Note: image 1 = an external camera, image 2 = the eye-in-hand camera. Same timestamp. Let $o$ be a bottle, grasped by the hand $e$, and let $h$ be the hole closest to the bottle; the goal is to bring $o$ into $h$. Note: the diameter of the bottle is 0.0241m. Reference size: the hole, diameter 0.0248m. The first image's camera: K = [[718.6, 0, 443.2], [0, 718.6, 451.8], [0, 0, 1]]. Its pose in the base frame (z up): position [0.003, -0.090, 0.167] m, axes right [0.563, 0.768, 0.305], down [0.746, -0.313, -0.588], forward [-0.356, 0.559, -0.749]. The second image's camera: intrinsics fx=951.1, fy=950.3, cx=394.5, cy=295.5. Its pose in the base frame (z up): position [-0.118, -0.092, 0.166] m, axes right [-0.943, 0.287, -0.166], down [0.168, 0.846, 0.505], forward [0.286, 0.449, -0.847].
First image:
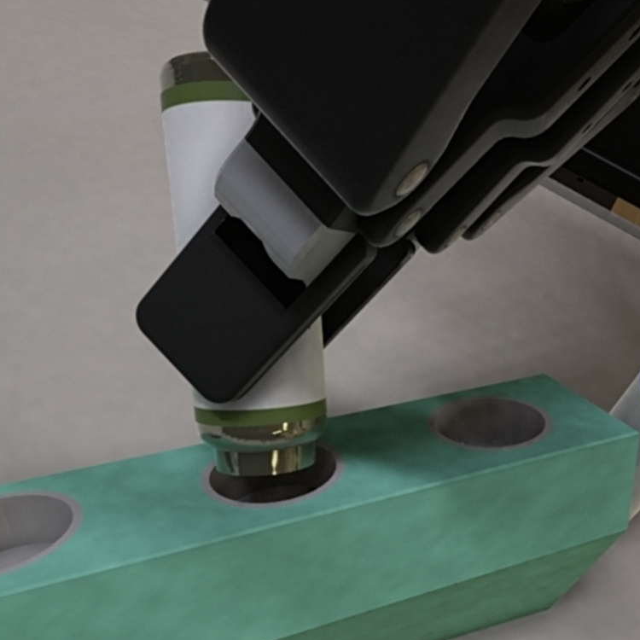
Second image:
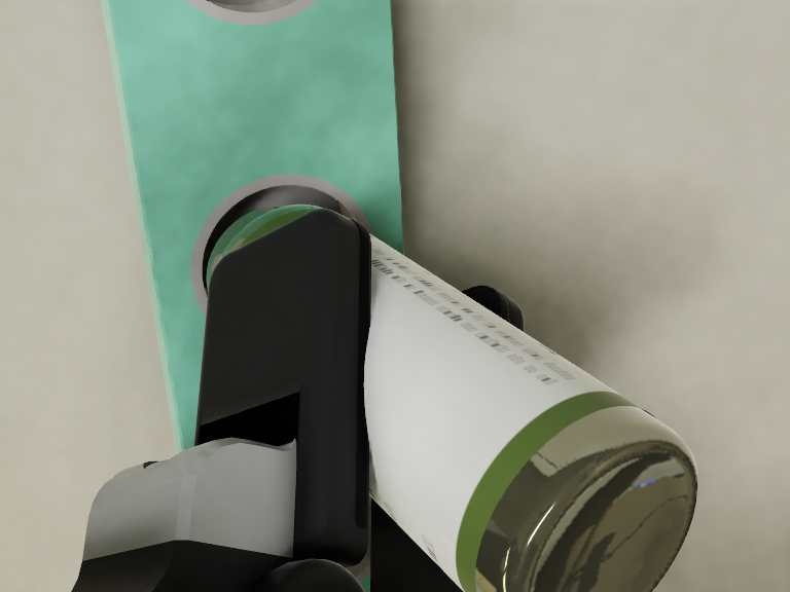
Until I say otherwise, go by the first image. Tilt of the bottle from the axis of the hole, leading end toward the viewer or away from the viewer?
toward

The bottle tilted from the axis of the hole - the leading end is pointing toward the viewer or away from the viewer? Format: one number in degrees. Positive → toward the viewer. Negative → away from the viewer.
15

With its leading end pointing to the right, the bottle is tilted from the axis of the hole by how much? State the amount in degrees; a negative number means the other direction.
-3

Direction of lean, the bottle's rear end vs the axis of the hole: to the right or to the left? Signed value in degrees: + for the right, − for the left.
3

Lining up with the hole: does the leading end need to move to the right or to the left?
right

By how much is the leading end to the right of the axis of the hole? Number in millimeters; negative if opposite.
-1.1

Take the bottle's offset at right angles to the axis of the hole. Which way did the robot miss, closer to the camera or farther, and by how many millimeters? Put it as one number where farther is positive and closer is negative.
-3.9 mm

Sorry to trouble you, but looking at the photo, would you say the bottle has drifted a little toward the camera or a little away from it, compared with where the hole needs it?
toward
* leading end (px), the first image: (266, 463)
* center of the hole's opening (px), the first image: (273, 469)
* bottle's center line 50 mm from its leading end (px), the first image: (242, 186)
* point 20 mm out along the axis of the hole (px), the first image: (260, 375)
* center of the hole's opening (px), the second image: (286, 266)
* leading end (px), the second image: (266, 267)
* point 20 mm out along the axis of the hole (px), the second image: (321, 317)
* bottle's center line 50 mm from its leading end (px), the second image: (484, 445)
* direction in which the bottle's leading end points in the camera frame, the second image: [-0.55, -0.39, 0.74]
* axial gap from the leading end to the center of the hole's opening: 3.7 mm
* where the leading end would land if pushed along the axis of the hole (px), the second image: (261, 259)
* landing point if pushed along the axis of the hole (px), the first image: (269, 480)
